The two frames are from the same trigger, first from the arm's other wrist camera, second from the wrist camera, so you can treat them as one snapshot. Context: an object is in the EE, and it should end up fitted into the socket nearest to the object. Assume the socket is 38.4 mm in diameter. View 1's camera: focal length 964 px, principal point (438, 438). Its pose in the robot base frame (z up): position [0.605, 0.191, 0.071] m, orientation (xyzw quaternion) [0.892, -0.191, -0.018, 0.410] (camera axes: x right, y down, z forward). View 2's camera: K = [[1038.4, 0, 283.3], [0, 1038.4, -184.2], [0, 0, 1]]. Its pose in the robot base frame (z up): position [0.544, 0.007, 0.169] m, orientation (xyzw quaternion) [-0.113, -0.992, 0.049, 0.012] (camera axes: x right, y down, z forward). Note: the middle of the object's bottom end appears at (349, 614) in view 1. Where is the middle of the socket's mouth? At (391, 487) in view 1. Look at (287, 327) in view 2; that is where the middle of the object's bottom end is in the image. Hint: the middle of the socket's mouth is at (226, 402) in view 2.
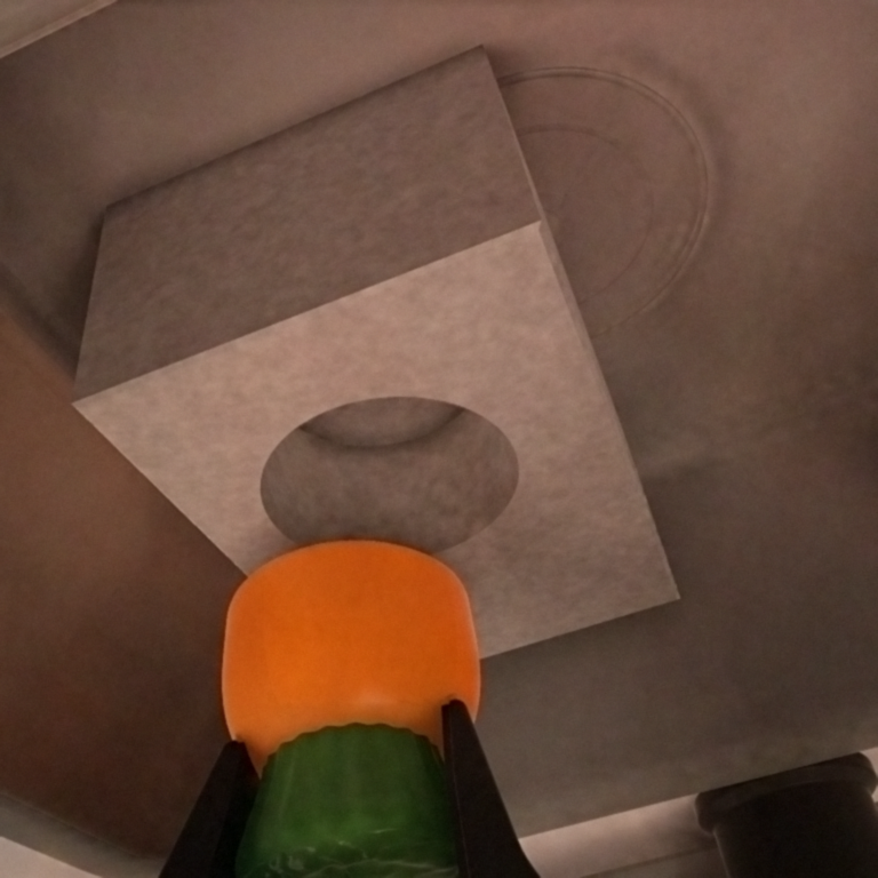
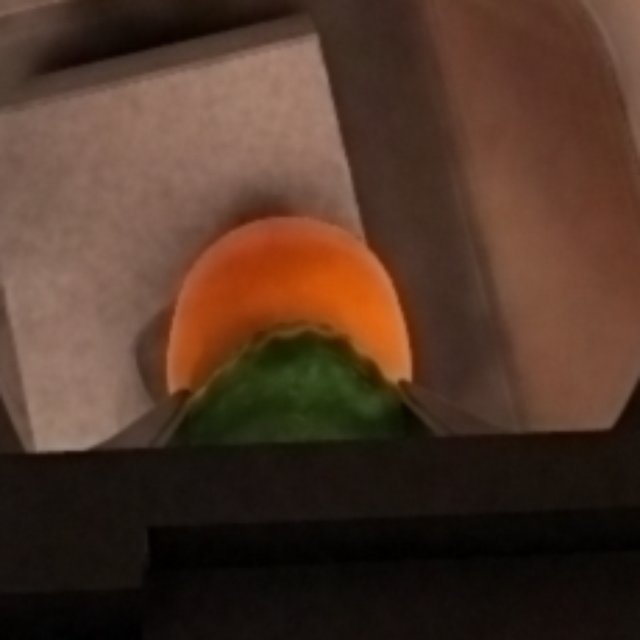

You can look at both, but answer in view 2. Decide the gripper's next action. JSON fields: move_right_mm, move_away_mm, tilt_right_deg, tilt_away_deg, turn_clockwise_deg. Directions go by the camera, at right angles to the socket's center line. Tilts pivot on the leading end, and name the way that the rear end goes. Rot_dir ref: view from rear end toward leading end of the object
{"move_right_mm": -9.9, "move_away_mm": 16.4, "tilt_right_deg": 0, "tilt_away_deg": -3, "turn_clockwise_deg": 0}
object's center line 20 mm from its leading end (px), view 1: (357, 733)
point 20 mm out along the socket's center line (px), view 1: (405, 601)
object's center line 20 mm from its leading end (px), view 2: (289, 388)
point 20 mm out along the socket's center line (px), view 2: (221, 462)
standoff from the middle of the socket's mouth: 10 mm
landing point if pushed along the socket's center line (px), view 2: (286, 304)
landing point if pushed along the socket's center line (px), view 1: (345, 560)
